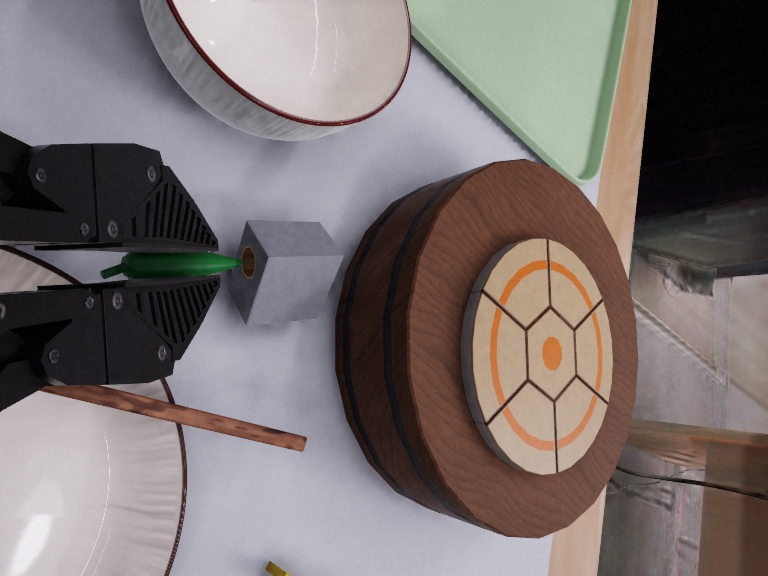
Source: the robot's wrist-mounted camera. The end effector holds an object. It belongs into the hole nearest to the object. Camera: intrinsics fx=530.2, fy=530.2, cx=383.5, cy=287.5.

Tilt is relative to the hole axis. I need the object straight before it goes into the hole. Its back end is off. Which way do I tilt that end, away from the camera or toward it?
Away from the camera.
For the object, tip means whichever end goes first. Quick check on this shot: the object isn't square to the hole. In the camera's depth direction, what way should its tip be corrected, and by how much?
Toward the camera, 8°
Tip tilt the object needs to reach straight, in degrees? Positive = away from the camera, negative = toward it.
-8°
